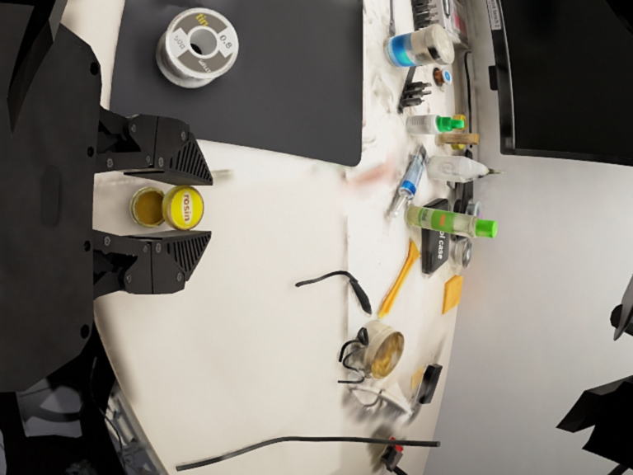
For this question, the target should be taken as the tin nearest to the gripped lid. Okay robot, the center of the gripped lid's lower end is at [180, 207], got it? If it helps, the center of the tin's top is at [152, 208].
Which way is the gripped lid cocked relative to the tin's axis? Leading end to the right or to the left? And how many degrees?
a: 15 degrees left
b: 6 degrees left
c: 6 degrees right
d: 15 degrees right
a
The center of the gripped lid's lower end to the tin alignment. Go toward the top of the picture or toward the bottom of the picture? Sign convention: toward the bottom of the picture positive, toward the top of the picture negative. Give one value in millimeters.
0.2
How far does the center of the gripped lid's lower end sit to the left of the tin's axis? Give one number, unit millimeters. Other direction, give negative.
-15.7
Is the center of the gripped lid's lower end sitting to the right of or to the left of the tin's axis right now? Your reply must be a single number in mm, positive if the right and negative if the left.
15.7
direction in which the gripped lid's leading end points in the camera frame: [-0.83, -0.07, 0.56]
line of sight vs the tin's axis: 13 degrees
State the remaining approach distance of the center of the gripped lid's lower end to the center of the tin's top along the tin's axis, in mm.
Unclear when looking along the axis: probably 7 to 32 mm. A look from the side would settle it.
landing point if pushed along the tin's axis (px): [172, 205]
